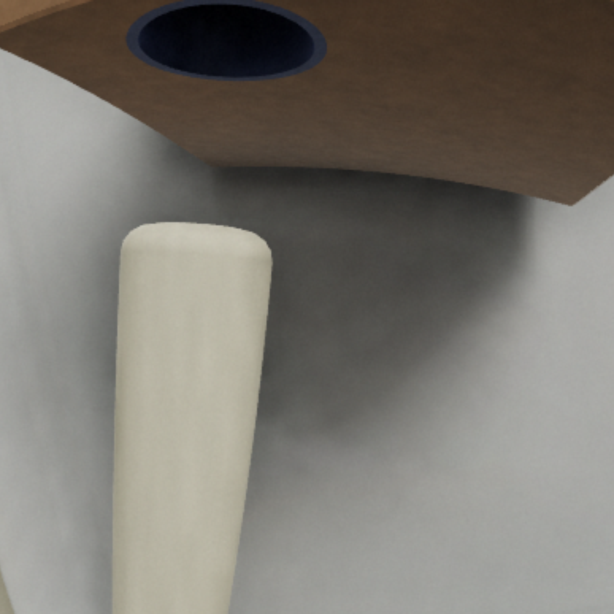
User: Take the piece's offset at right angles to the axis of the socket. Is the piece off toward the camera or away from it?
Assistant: away
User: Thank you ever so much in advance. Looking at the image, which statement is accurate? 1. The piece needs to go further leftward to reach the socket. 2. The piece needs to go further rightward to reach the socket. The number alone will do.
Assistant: 2
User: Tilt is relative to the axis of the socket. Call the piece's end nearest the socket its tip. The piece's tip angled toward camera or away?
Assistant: toward
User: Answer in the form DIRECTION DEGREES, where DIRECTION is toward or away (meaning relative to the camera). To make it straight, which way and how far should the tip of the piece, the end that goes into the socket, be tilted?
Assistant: away 4
